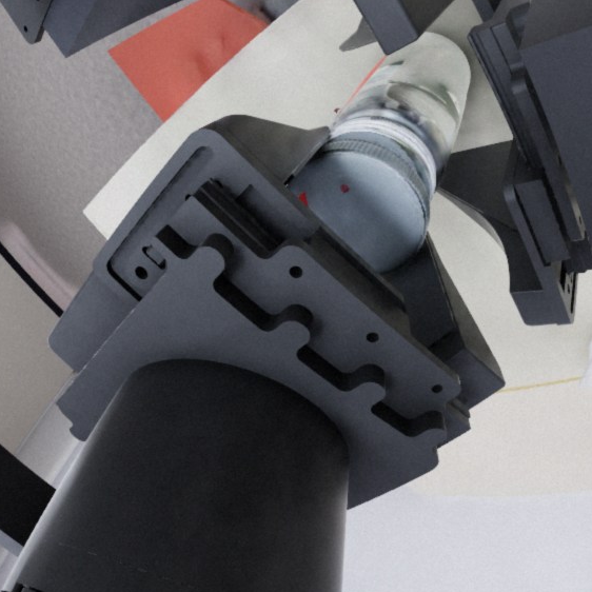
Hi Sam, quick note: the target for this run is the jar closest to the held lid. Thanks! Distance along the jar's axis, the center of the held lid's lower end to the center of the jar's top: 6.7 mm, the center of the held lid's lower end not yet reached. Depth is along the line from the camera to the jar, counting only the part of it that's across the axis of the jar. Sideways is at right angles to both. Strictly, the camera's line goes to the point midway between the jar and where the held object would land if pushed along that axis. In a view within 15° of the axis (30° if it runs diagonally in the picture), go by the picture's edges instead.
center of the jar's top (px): (371, 183)
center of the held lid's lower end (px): (359, 204)
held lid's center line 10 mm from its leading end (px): (351, 218)
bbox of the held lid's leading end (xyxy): [293, 138, 430, 262]
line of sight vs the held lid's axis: 34°
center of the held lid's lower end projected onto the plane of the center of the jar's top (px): (365, 193)

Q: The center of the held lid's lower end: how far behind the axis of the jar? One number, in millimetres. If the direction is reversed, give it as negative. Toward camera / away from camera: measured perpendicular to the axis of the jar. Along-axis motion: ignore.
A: 6.2

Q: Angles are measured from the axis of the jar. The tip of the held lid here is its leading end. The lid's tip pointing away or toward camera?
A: away

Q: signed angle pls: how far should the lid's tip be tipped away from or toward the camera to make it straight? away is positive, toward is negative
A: -10°
